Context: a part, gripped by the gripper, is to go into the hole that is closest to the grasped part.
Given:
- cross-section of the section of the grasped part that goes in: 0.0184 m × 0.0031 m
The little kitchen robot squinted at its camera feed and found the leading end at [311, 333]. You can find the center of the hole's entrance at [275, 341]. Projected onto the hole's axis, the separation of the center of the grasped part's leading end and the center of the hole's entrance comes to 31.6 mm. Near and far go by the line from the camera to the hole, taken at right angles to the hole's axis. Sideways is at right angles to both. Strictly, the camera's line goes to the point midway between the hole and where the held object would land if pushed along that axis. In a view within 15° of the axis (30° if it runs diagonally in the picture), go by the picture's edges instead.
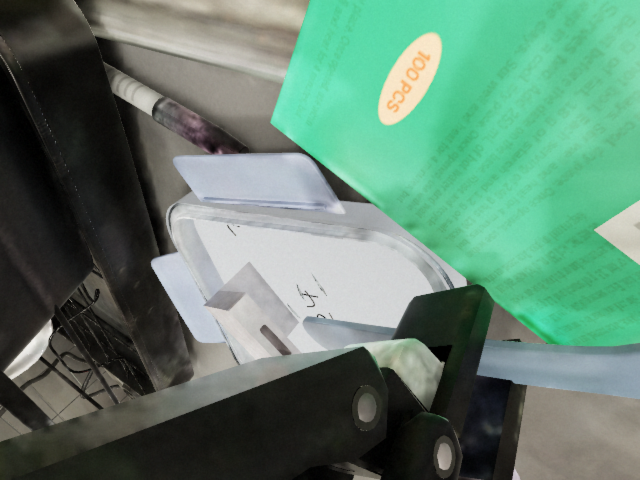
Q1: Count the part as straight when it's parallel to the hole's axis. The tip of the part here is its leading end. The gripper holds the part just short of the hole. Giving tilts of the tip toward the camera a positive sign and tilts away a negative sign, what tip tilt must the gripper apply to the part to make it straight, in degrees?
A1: -6°
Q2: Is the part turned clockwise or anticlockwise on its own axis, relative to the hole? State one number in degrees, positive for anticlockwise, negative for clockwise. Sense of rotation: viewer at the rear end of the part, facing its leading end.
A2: 2
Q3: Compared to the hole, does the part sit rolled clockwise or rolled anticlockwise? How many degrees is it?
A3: Anticlockwise, 2 degrees
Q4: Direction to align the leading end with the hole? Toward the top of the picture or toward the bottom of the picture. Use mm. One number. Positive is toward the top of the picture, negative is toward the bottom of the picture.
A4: -7
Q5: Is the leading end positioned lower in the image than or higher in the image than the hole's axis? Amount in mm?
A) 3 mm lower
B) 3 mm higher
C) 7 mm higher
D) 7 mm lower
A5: C
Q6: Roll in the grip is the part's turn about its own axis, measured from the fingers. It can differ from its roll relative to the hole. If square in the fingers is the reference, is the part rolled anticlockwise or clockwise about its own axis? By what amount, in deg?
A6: Anticlockwise, 4 degrees
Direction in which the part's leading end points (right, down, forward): [-0.56, 0.12, 0.82]
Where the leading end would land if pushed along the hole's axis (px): [279, 325]
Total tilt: 7 degrees
